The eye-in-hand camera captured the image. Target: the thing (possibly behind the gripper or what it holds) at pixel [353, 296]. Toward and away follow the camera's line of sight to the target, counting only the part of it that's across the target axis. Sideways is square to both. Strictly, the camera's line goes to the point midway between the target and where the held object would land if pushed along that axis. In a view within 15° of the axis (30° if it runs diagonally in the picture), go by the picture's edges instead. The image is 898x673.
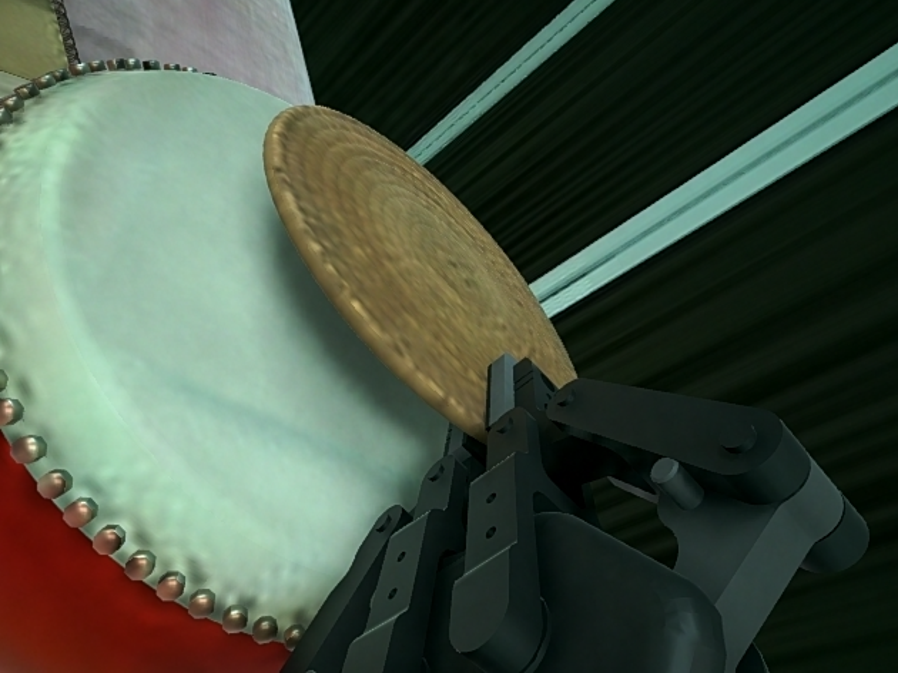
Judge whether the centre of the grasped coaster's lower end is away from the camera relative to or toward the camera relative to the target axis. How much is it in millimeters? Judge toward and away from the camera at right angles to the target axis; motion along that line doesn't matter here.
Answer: 20.8 mm away
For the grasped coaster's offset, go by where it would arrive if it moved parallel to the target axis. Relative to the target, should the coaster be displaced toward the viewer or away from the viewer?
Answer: Toward the viewer
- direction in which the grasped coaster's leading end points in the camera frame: [-0.73, 0.58, 0.37]
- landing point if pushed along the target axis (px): (400, 307)
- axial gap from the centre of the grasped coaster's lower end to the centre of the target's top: 22.0 mm
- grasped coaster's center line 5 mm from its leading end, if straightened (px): (452, 269)
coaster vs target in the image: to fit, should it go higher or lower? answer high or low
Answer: high
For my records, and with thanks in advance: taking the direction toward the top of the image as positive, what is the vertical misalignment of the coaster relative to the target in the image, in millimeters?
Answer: -13.4 mm
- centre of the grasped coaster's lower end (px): (442, 276)
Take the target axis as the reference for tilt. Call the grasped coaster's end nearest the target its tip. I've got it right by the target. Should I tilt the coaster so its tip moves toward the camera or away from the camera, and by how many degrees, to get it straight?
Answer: Tip away from the camera, 7°
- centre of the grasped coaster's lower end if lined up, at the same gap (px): (397, 262)
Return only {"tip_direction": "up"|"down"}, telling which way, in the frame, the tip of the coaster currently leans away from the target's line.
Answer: {"tip_direction": "down"}
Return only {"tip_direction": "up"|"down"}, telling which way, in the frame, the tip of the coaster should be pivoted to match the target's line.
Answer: {"tip_direction": "up"}
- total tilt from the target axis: 8°
